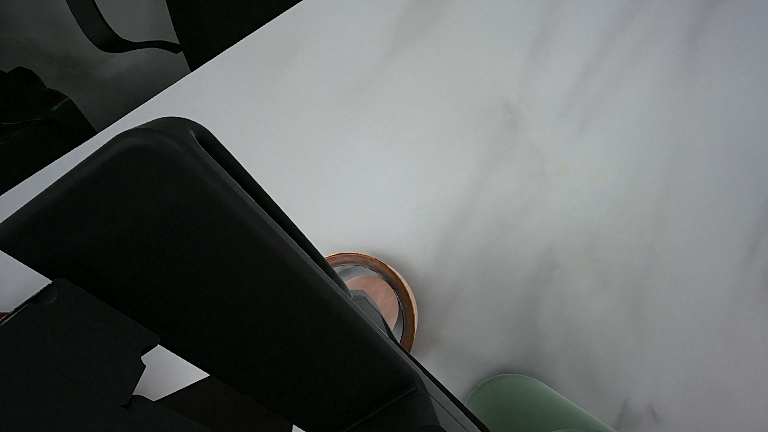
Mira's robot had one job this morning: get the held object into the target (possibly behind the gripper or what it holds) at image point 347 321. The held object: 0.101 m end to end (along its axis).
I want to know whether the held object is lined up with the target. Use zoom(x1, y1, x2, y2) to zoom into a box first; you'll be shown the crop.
zoom(250, 122, 560, 432)
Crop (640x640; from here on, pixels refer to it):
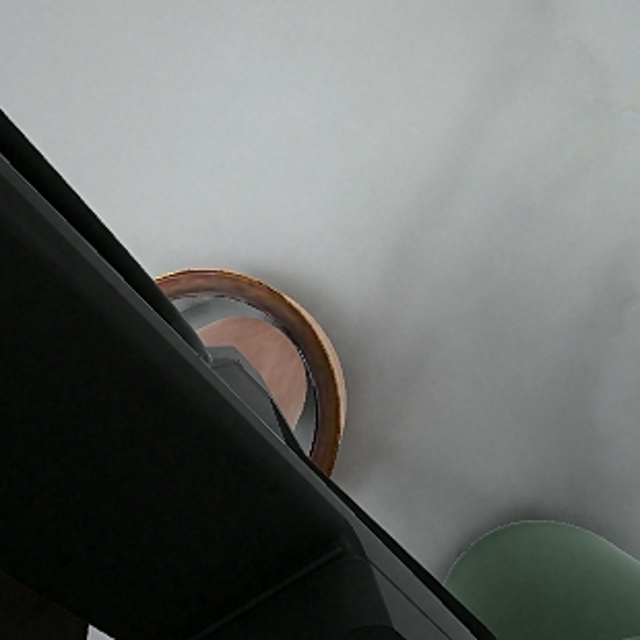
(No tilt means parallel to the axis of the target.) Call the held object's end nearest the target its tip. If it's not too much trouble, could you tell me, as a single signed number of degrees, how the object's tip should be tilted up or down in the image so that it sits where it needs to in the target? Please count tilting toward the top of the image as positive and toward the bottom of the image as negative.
-7°
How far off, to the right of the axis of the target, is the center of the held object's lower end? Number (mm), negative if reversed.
14.1
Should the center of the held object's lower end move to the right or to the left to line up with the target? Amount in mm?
left, 14.1 mm
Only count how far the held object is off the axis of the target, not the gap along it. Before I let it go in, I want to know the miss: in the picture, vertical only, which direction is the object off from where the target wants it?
Up
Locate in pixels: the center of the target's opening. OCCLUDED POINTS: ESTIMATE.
(201,412)
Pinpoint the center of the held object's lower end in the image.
(241,382)
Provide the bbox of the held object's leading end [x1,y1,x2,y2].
[177, 316, 306, 450]
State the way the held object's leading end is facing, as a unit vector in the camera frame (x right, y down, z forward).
[0.16, 0.08, 0.98]
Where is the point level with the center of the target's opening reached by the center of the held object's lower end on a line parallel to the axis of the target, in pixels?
(243,381)
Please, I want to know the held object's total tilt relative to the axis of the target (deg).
8°
